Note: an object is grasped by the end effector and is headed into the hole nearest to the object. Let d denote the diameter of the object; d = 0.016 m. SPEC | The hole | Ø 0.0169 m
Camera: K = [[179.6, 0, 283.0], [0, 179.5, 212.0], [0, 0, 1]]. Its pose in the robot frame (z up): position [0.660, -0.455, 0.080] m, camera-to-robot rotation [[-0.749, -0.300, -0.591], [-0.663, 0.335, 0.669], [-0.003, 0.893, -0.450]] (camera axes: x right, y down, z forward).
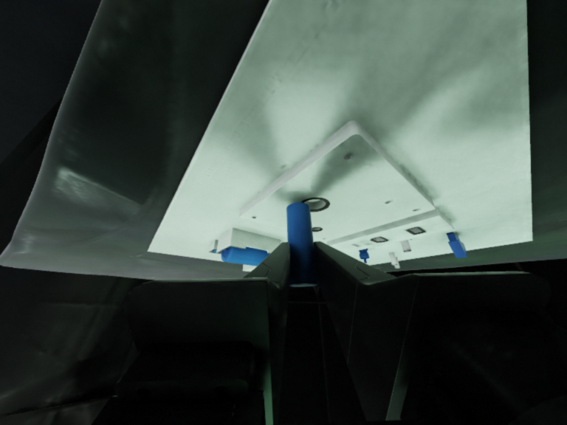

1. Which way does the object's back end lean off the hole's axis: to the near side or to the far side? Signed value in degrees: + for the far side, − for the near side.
0

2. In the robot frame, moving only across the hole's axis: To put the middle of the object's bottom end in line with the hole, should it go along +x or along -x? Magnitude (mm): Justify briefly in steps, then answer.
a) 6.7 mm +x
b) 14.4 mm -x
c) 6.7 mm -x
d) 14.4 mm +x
Move right ≈ 11.3 mm, along [-0.65, -0.76, 0.00]
Move to the far side ≈ 9.3 mm, along [-0.76, 0.65, 0.00]
x: 11.3 × -0.65 + 9.3 × -0.76 = -14.4 mm
=> b

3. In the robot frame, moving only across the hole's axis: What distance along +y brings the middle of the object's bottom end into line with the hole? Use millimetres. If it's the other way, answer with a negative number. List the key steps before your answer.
Move right ≈ 11.3 mm, along [-0.65, -0.76, 0.00]
Move to the far side ≈ 9.3 mm, along [-0.76, 0.65, 0.00]
y: 11.3 × -0.76 + 9.3 × 0.65 = -2.5 mm
=> -2.5

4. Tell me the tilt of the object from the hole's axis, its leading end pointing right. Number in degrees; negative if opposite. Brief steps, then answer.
Leading end at (298, 207)
30 mm back along its center line: (301, 251)
If it were straight, that would be at (299, 251)
The difference has a component of 1.3 px right
At about 1.65 px/mm, that's 1.3 / 1.65 = 0.8 mm
Its back end leans asin(0.8 / 30) = 2° that way, so its leading end points left
=> -2

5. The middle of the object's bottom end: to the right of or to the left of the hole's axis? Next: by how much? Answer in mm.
left, 11.3 mm

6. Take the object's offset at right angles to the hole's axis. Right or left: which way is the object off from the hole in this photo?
It's off to the left.

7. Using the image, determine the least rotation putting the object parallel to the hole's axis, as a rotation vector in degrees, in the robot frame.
[-1, 1, 0]

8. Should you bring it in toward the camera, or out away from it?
Out away from it

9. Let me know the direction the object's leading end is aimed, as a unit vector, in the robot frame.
[0.02, 0.02, -1.00]

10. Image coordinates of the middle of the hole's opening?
(314, 205)

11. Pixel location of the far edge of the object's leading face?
(298, 212)

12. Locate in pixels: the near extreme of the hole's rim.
(314, 199)

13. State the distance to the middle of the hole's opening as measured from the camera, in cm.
13.4 cm

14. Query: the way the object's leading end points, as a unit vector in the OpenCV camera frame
[-0.02, -0.89, 0.45]

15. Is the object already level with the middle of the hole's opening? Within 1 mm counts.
no

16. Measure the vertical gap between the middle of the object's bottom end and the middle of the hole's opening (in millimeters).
6.1 mm

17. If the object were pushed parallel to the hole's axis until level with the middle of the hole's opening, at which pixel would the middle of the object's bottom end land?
(297, 199)
